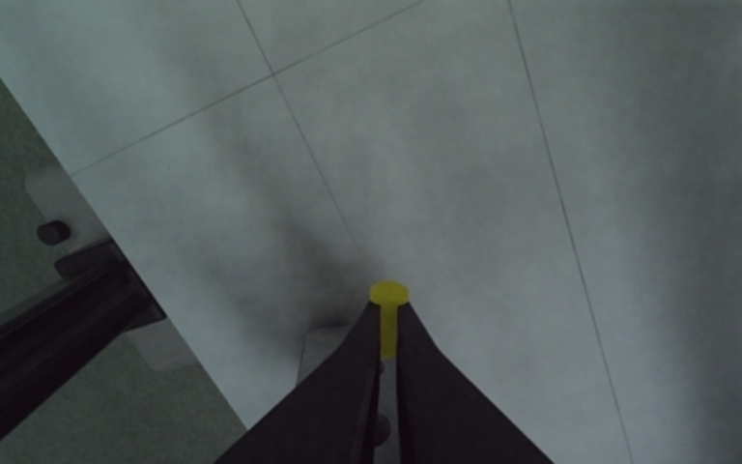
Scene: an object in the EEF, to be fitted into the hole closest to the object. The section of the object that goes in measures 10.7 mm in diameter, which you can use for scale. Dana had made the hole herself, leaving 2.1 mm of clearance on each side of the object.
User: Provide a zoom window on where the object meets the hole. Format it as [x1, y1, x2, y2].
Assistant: [280, 234, 510, 464]
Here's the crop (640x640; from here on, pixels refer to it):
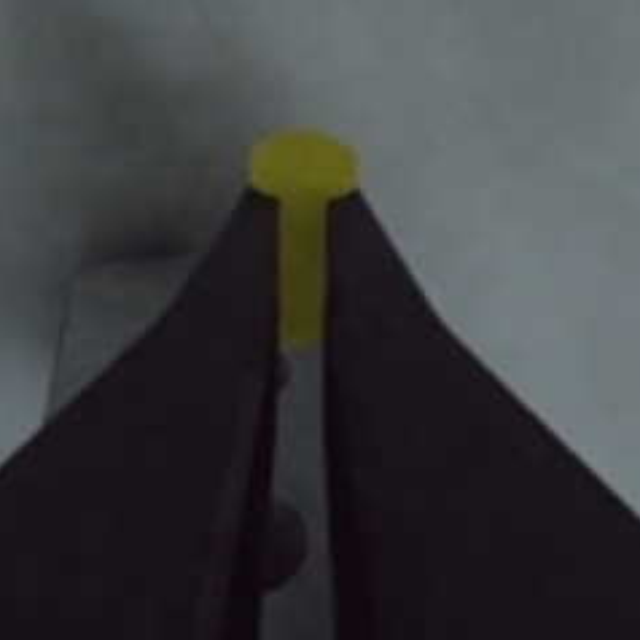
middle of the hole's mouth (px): (249, 541)
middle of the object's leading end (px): (292, 337)
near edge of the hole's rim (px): (252, 594)
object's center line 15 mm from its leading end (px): (300, 228)
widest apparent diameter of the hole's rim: 119 px
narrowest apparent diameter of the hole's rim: 100 px
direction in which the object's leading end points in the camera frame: [-0.04, 0.92, 0.39]
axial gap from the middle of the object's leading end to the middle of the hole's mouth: 29.2 mm
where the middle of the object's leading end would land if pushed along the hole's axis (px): (307, 529)
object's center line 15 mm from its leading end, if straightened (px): (284, 224)
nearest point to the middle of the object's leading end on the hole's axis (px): (229, 348)
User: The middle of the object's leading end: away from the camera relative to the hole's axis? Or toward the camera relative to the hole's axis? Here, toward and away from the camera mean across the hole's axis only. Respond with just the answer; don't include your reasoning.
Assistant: away
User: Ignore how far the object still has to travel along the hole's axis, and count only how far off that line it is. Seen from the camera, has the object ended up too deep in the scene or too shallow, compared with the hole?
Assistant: Too deep
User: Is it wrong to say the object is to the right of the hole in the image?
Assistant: No
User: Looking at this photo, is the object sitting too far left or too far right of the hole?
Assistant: It's sitting too far right.
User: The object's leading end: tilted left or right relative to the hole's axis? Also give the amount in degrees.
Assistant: 6° left
